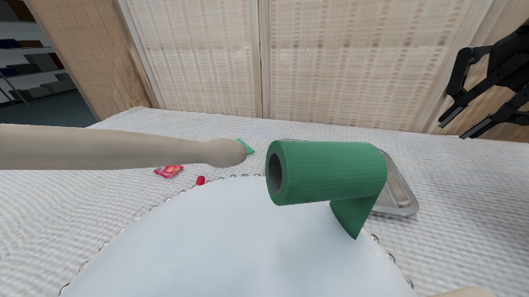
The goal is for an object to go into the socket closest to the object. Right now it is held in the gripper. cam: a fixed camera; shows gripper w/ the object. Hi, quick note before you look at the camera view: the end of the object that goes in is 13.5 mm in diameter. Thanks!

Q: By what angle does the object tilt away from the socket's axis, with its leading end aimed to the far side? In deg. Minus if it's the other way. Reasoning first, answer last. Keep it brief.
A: If it were straight, the object would be seen about 79° from end-on
It's seen about 82° from end-on
Its tail end leans 82 - 79 = 3° to the far side, so its leading end points to the near side
=> -3

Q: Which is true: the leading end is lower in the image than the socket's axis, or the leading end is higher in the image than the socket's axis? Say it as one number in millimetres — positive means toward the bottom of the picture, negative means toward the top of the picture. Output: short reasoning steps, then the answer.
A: Leading end at (247, 153), socket at (274, 172)
Gap along the axis ≈ 13.1 mm
Pushed straight in, it lands at (274, 153)
Its miss has a component of 19.2 px toward the top of the picture
Scale that way ≈ 2.09 px/mm
Offset = 19.2 / 2.09 = 9.2 mm
=> -9.2

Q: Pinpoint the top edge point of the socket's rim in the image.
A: (273, 153)

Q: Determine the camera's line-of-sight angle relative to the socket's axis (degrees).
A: 70°
